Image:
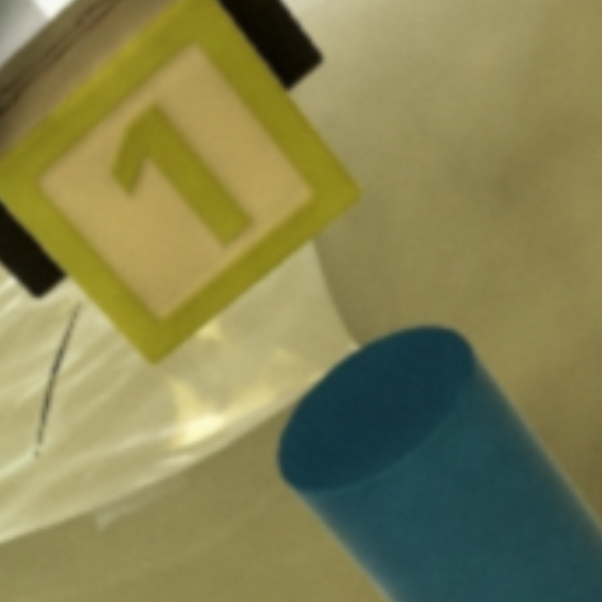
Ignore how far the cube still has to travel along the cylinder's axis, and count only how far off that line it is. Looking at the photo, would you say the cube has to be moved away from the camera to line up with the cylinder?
Yes
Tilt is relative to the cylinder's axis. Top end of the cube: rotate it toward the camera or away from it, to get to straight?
Toward
